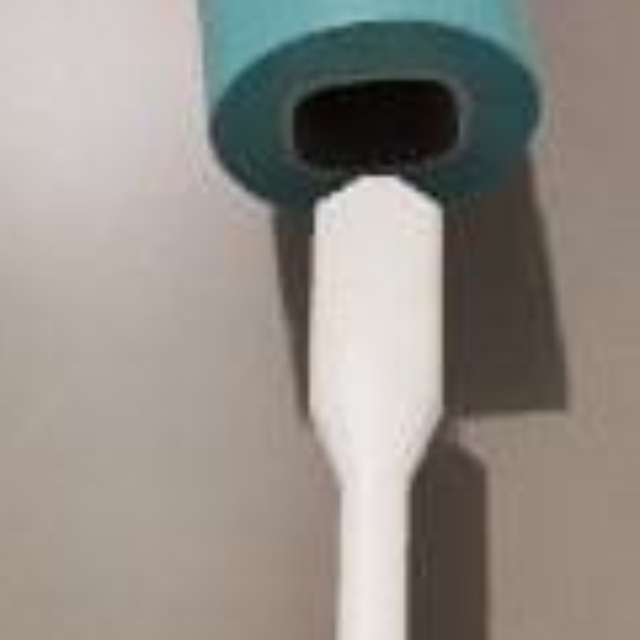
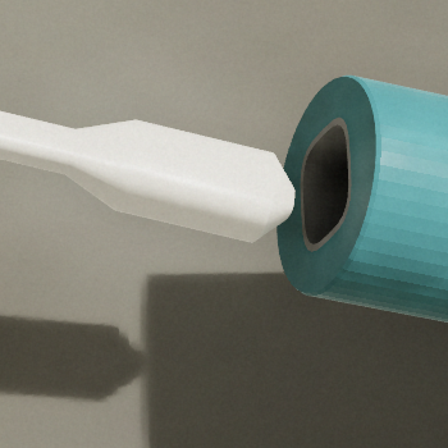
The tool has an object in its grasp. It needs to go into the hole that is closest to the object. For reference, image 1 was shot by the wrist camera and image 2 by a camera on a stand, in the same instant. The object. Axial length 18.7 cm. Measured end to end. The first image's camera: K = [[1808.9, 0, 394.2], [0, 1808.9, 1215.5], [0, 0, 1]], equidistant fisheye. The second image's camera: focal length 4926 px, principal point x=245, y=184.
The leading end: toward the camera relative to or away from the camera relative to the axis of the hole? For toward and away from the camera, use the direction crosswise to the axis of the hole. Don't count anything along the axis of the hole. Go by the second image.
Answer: Away
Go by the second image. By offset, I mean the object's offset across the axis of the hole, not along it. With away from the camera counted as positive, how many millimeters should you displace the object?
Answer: -6.1 mm
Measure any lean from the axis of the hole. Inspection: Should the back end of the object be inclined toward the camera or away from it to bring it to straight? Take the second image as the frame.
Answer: The back end should be inclined 9° toward the camera.
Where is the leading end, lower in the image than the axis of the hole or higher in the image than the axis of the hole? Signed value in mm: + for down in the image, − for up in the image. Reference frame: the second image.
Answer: 3.6
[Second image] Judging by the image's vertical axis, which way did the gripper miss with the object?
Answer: Down
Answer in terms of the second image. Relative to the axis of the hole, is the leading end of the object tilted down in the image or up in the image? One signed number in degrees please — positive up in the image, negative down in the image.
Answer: -2
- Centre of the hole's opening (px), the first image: x=376, y=125
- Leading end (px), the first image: x=378, y=185
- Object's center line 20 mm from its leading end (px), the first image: x=376, y=367
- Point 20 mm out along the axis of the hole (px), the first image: x=399, y=294
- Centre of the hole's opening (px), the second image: x=325, y=184
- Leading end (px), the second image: x=289, y=204
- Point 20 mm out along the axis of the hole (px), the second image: x=194, y=157
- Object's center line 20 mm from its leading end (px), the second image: x=153, y=171
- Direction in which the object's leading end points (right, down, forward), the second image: [0.94, 0.23, 0.24]
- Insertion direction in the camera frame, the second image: [0.90, 0.18, 0.40]
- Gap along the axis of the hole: 2.0 mm
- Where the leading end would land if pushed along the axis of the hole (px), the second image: x=302, y=206
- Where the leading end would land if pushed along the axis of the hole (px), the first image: x=376, y=170
